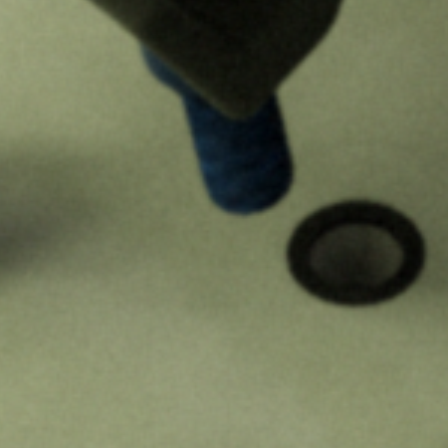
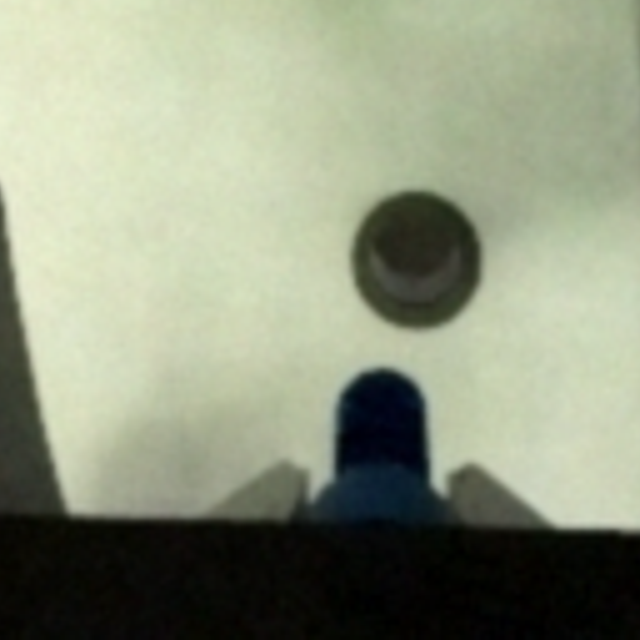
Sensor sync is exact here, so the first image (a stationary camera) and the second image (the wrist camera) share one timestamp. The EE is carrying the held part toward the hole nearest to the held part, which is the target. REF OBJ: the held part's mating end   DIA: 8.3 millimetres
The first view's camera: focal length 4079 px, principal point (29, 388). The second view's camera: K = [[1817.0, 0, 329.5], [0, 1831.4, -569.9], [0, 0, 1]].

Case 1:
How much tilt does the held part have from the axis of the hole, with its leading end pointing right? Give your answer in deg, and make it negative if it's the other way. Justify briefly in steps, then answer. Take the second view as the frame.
Leading end at (381, 411)
10 mm back along its center line: (379, 471)
If it were straight, that would be at (382, 454)
The difference has a component of 3.1 px left
At about 11.67 px/mm, that's 3.1 / 11.67 = 0.3 mm
Its back end leans asin(0.3 / 10) = 2° that way, so its leading end points right
=> 2
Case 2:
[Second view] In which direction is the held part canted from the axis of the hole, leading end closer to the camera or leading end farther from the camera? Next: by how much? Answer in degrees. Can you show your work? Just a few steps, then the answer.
Leading end at (381, 411)
10 mm back along its center line: (379, 471)
If it were straight, that would be at (382, 454)
The difference has a component of 17.6 px farther from the camera
At about 12.67 px/mm, that's 17.6 / 12.67 = 1.4 mm
Its back end leans asin(1.4 / 10) = 8° that way, so its leading end points closer to the camera
=> 8° closer
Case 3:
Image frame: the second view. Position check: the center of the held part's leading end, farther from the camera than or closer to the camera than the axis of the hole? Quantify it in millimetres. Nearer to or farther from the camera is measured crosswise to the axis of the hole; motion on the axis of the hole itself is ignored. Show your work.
The second view: leading end at (381, 411), hole at (416, 260)
The first view: leading end at (249, 178), hole at (355, 252)
Let g be the gap along the axis, d the offset away from the second view's camera, and s the offset to the right in the second view
s ≈ -4.0 mm
In the second view it looks 12.1 mm out along the axis: 0.26 g + 0.96 d + 0.04 s = 12.1
In the first view it looks 6.9 mm out along the axis: 0.65 g - 0.49 d - 0.59 s = 6.9
Solving: g = 13.8 mm, d = 9.0 mm
=> 9.0 mm farther
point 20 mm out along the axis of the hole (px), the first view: (352, 108)
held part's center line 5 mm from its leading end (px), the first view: (241, 145)
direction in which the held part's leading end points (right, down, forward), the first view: [0.20, 0.56, 0.80]
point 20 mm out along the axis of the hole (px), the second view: (421, 326)
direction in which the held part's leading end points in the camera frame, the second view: [0.04, 0.02, 1.00]
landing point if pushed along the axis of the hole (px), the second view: (381, 358)
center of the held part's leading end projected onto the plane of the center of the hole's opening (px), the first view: (255, 277)
